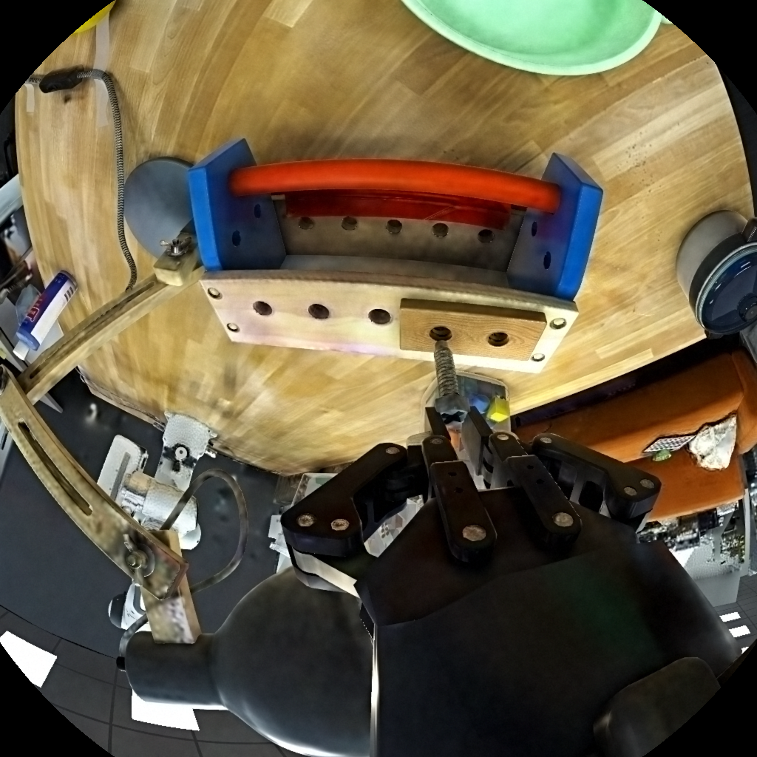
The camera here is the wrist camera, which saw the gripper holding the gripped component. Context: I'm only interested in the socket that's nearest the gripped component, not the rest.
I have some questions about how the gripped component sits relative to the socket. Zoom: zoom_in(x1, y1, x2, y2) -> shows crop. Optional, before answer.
zoom_in(360, 300, 470, 410)
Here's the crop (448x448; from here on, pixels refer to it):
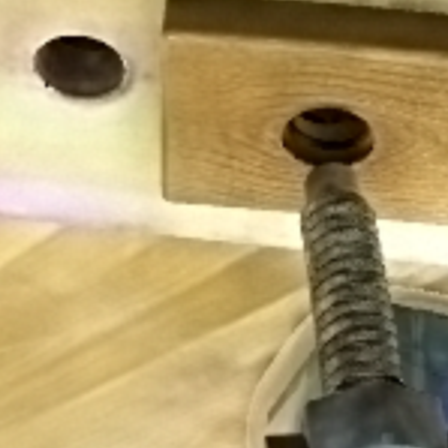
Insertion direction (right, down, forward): [0.13, -0.85, 0.52]
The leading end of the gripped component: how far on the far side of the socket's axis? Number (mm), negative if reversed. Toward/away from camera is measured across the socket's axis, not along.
5.3
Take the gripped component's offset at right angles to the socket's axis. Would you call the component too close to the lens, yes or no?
No
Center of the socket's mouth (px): (328, 139)
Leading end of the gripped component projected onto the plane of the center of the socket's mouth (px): (331, 161)
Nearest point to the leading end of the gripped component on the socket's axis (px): (327, 156)
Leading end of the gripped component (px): (330, 178)
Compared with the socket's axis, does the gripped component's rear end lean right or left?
Right
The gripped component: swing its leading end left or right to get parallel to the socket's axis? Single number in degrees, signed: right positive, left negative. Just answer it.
8
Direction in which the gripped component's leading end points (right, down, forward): [0.00, -0.82, 0.57]
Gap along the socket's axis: 3.3 mm
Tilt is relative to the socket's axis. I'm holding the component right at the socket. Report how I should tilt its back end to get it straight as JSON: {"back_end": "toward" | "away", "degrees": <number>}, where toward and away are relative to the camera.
{"back_end": "away", "degrees": 2}
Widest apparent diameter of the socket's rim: 90 px
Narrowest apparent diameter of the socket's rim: 58 px
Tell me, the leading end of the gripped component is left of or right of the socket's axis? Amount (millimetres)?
Right, 0.5 mm
